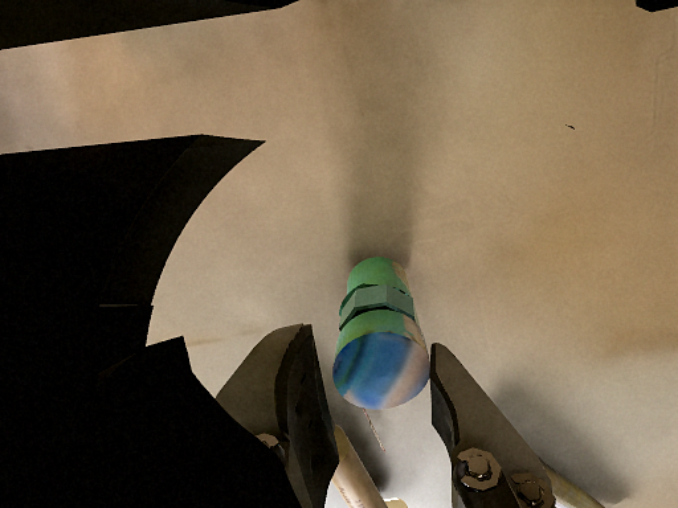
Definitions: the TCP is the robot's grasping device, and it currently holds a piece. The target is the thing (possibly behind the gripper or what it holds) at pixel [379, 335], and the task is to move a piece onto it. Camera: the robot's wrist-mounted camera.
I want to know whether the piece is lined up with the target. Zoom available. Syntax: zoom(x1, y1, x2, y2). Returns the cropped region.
zoom(310, 290, 470, 450)
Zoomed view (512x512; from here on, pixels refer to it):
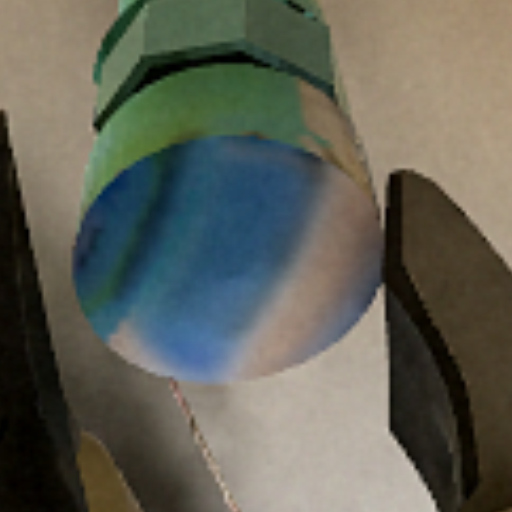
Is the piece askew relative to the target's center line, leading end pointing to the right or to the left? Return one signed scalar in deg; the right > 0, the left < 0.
0
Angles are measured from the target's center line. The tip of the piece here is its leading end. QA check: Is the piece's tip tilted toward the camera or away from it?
The tip is tilted 6° away from the camera.
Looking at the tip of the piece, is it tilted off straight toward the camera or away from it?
Away
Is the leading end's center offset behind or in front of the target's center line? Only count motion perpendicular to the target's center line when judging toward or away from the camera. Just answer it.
behind
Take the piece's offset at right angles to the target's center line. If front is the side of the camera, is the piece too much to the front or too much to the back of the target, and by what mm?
Too much to the back, 4.5 mm.
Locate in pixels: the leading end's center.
[223, 188]
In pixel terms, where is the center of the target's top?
[222, 145]
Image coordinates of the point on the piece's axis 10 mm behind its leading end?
[221, 249]
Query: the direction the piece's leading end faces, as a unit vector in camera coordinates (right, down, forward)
[0.11, -0.42, 0.90]
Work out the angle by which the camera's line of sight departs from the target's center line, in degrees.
41
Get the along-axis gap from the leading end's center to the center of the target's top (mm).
1.7
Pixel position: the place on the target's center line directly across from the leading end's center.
[222, 156]
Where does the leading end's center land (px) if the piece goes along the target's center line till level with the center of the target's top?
[224, 177]
